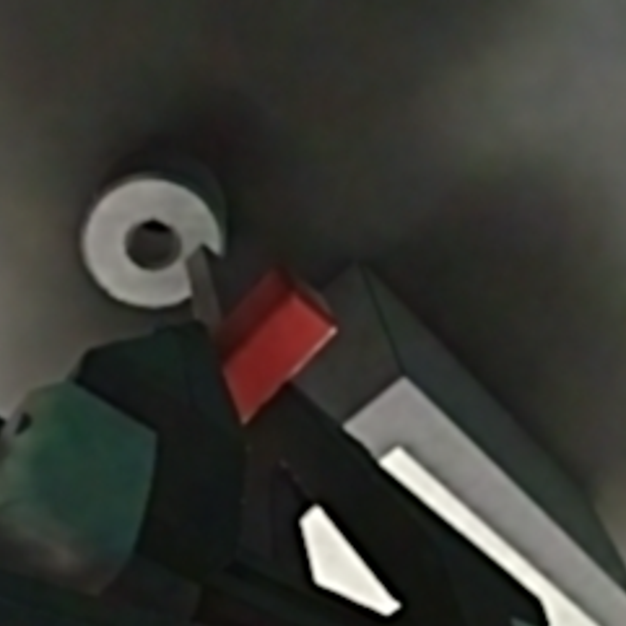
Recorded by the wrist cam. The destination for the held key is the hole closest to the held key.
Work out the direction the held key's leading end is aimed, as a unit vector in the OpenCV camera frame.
[-0.15, -0.38, 0.91]
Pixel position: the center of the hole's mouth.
(152, 244)
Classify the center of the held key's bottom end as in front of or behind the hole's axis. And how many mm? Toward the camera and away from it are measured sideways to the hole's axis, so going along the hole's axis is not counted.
4.4 mm in front
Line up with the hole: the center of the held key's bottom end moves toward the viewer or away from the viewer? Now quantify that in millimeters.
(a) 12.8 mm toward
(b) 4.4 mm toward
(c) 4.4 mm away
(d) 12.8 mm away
c
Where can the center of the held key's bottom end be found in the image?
(203, 260)
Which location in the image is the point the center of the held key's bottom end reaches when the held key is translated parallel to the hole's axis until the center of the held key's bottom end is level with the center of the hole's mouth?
(203, 236)
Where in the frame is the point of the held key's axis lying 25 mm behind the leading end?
(212, 295)
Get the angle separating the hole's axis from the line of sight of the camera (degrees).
22
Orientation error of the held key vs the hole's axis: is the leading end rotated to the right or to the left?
left
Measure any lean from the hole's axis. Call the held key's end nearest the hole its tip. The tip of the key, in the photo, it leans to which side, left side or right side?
left
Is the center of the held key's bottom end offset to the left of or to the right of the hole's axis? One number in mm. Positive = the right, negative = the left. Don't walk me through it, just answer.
+14.9
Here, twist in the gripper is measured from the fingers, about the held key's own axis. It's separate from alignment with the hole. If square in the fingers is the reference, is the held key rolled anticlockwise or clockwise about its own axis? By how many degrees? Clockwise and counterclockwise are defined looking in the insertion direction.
6° clockwise
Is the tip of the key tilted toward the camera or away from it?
away
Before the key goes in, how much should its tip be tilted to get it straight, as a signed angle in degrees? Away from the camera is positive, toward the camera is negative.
-3°
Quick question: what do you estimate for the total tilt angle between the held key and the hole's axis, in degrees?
7
